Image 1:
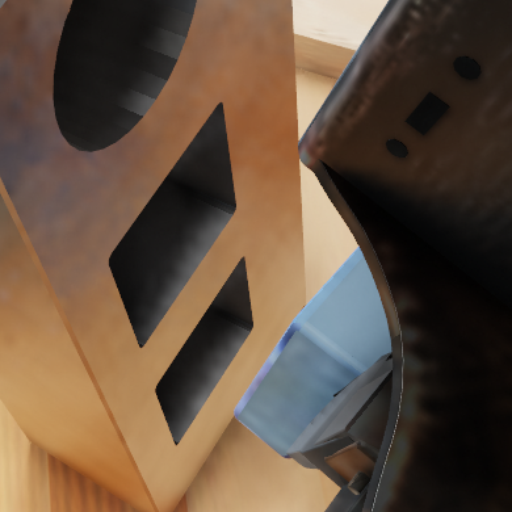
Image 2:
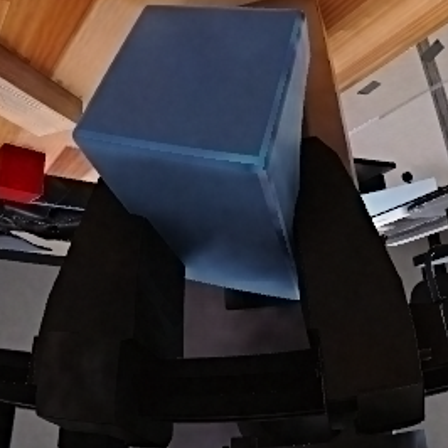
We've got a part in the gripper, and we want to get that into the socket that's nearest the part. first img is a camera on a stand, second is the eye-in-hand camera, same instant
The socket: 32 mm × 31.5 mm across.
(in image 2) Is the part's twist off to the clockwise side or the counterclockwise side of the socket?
clockwise
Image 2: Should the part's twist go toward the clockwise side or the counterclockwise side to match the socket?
counterclockwise
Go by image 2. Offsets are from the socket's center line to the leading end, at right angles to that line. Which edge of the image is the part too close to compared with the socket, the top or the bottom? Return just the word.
top
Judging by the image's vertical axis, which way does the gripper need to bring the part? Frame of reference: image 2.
Down
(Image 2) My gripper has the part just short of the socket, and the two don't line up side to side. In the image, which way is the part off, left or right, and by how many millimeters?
Right, 1.7 mm
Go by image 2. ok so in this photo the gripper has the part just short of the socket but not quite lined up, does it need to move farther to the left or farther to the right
farther to the left
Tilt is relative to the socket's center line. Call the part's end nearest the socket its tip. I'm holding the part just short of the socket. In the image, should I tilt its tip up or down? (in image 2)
Up
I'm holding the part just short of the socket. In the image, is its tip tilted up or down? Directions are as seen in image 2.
Down
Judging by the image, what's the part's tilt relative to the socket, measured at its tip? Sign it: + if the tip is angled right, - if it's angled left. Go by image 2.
-6°
